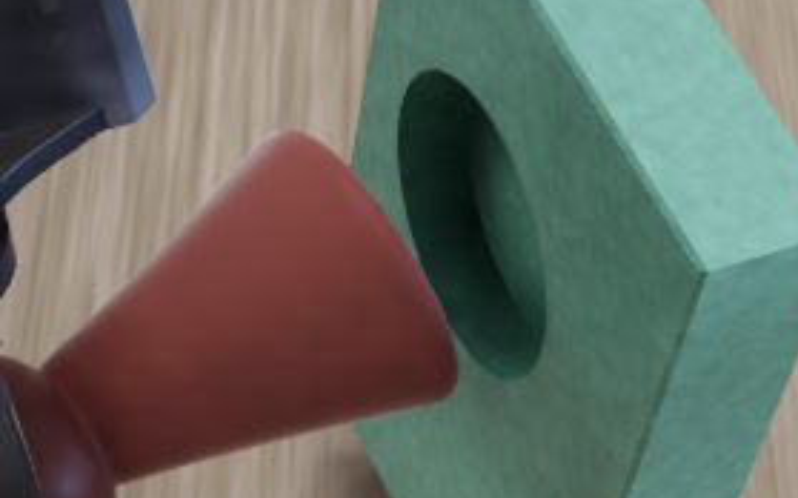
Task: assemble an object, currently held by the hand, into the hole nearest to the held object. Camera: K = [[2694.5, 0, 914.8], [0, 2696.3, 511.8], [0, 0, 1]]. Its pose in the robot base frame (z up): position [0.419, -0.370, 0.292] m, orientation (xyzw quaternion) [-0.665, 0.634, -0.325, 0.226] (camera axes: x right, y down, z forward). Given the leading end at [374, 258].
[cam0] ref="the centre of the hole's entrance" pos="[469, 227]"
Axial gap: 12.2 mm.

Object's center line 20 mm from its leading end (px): [237, 342]
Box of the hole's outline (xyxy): [397, 69, 546, 380]
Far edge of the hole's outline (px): [413, 242]
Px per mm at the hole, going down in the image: 8.1
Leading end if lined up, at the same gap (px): [380, 252]
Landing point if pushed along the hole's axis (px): [463, 233]
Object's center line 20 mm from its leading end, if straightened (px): [222, 300]

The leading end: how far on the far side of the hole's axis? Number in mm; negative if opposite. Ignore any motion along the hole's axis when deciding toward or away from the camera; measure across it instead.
2.4

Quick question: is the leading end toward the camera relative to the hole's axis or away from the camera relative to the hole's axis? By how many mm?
2.4 mm away

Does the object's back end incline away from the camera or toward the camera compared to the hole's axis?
Away

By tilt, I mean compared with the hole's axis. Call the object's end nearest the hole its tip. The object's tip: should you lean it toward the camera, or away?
away

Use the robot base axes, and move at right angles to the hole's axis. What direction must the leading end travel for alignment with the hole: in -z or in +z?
+z

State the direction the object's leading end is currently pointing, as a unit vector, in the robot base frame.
[0.62, -0.74, 0.26]

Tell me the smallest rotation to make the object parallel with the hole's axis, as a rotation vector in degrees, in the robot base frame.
[12, 8, -6]
